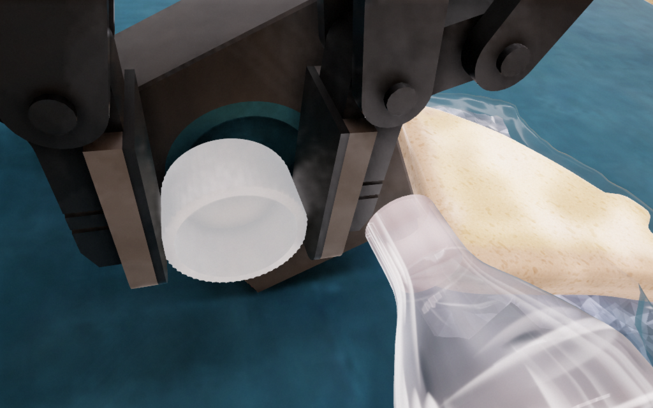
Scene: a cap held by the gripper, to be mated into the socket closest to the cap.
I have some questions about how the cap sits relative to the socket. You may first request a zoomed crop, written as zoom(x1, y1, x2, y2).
zoom(80, 40, 380, 340)
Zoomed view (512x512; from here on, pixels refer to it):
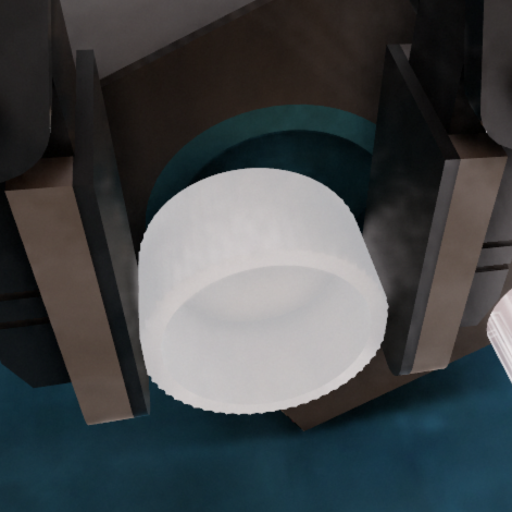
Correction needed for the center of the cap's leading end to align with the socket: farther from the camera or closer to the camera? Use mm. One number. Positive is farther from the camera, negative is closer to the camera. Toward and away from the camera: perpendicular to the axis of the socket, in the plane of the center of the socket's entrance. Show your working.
Leading end at [252, 249], socket at [289, 222]
Gap along the axis ≈ 7.1 mm
Pushed straight in, it lands at [246, 217]
Its miss has a component of 14.6 px closer to the camera
Scale that way ≈ 4.99 px/mm
Offset = 14.6 / 4.99 = 2.9 mm
Answer: 2.9
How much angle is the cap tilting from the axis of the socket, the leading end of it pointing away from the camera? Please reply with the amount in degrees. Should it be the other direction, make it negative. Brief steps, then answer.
Leading end at [252, 249]
10 mm back along its center line: [262, 299]
If it were straight, that would be at [263, 299]
The difference has a component of 0.5 px closer to the camera
At about 5.07 px/mm, that's 0.5 / 5.07 = 0.1 mm
Its rear end leans asin(0.1 / 10) = 1° that way, so its leading end points farther from the camera
Answer: 1
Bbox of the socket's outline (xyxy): [174, 129, 394, 298]
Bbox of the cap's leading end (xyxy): [140, 162, 356, 321]
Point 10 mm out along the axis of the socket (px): [301, 267]
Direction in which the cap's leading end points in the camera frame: [-0.28, -0.70, 0.66]
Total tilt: 1°
